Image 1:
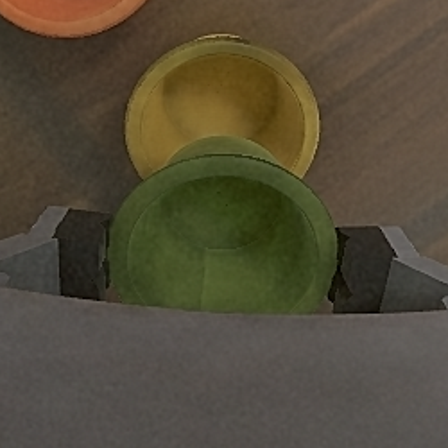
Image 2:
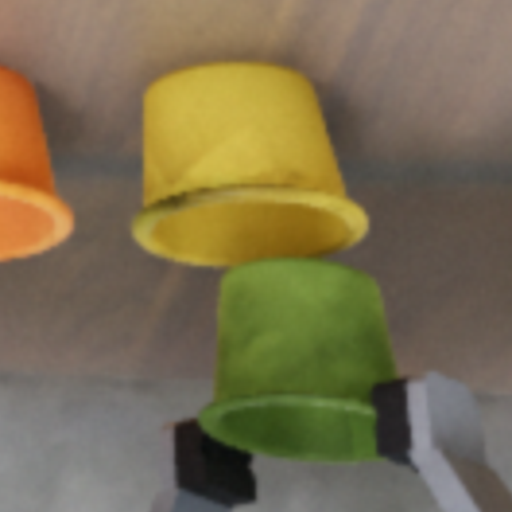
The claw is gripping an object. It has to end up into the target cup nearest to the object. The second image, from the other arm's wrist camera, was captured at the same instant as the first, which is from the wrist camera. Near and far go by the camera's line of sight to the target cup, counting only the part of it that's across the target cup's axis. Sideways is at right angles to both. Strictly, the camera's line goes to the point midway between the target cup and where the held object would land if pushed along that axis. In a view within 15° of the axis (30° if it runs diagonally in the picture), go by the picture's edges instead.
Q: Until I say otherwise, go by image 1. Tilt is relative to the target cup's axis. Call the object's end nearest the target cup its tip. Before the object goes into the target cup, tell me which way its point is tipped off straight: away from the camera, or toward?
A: Away
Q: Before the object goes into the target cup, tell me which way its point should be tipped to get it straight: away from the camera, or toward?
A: Toward
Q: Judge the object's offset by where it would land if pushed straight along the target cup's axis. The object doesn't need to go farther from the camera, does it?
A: No, it doesn't.
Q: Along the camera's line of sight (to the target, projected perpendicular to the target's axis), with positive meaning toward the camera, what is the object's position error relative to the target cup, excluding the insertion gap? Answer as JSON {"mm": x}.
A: {"mm": -15}
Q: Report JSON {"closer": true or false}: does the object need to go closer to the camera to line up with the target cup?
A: {"closer": true}
